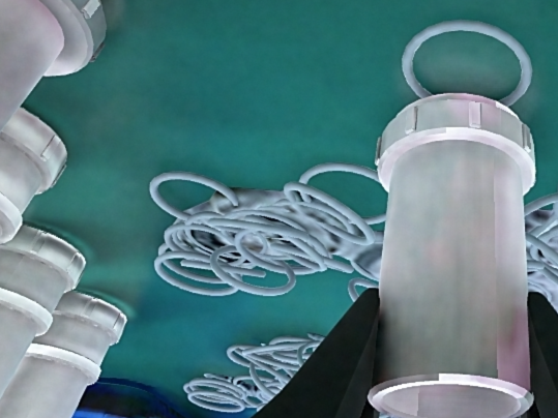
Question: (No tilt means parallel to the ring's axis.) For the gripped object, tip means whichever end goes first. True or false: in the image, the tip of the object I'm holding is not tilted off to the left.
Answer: False
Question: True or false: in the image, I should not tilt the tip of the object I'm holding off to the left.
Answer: True
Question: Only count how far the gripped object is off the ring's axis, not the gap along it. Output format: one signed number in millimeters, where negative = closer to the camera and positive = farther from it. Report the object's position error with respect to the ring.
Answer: 14.6
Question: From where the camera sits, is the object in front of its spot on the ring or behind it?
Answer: behind
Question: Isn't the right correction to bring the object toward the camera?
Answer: Yes
